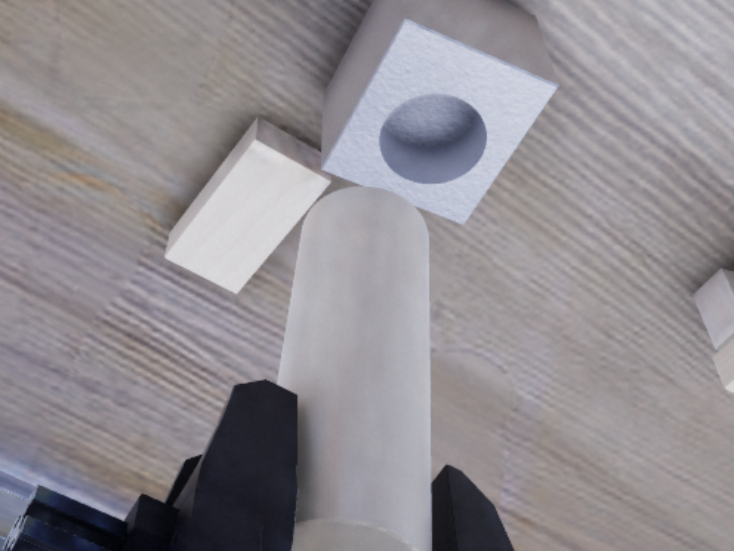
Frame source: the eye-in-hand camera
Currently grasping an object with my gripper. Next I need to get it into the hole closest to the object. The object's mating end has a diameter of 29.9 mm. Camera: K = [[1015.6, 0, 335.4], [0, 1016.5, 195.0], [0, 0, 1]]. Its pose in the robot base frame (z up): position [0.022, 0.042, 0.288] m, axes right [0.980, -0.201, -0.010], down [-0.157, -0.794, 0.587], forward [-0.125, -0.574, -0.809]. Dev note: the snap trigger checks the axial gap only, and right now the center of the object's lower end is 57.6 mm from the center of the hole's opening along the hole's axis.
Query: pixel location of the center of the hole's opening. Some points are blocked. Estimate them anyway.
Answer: [432, 140]

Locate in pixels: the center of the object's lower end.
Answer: [364, 238]

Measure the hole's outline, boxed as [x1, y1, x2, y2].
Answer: [379, 93, 486, 184]

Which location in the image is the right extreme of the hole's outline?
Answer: [487, 136]

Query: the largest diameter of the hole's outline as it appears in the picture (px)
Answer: 108 px

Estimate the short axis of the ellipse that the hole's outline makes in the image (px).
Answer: 90 px

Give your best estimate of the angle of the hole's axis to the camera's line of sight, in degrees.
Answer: 33 deg

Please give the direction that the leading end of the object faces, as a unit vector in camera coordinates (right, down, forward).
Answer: [0.07, -0.57, 0.82]

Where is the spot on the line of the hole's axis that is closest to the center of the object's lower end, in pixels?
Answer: [449, 271]

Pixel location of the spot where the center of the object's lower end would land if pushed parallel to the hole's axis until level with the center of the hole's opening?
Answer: [362, 110]

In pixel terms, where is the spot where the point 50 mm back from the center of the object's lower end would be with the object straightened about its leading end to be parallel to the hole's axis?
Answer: [368, 398]

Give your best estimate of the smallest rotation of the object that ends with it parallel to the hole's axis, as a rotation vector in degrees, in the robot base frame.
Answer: [2, 3, 0]

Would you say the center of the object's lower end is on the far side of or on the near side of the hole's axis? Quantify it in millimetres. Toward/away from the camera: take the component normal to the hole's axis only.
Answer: Near side, 12 mm

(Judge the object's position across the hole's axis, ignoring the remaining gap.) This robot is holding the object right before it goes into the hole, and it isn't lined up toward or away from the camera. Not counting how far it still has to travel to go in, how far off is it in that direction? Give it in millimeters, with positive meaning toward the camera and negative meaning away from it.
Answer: +12 mm

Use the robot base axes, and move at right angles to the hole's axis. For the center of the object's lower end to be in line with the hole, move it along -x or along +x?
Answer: +x

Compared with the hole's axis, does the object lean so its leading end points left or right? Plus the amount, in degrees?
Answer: Right, 4 deg

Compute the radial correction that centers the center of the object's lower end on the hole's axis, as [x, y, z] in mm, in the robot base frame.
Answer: [18.0, -13.6, 0.0]

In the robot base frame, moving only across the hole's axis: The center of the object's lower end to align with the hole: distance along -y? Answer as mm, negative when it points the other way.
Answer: 14

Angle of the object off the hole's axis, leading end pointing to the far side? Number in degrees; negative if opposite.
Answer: 1

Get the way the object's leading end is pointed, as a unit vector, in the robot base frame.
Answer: [0.06, -0.03, -1.00]
